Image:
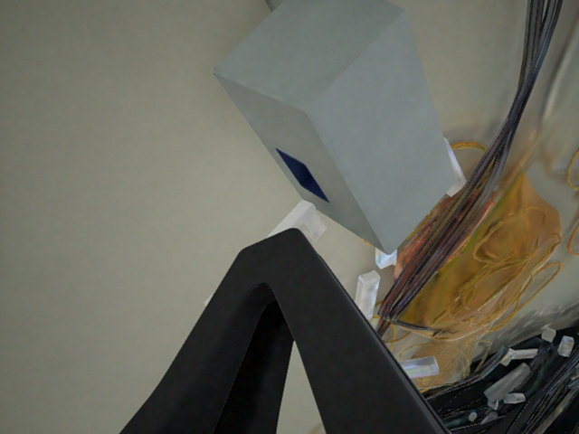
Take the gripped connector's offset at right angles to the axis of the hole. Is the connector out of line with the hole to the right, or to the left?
right

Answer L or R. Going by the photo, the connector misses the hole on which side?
R

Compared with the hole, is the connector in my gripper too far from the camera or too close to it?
It's too far from the camera.

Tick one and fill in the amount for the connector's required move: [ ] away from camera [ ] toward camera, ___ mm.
Toward camera, 5.3 mm
